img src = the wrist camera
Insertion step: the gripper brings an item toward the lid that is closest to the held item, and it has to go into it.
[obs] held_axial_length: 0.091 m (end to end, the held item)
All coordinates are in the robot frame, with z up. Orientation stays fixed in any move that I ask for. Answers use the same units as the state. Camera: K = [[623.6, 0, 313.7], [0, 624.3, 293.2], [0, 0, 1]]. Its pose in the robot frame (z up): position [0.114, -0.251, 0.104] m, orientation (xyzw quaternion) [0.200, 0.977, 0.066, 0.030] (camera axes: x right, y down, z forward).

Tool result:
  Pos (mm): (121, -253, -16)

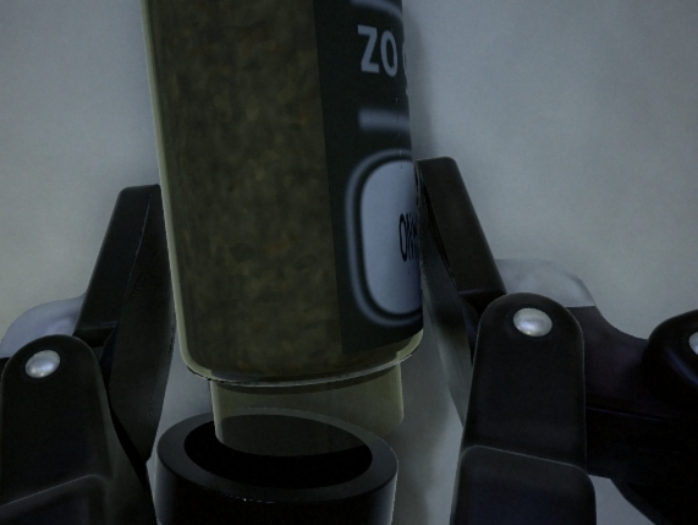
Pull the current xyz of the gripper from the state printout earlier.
(121, -253, -16)

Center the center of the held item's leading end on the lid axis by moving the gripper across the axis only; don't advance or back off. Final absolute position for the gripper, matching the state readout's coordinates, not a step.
(126, -255, -16)

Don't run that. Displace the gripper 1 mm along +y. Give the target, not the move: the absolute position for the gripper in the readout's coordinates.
(121, -252, -16)
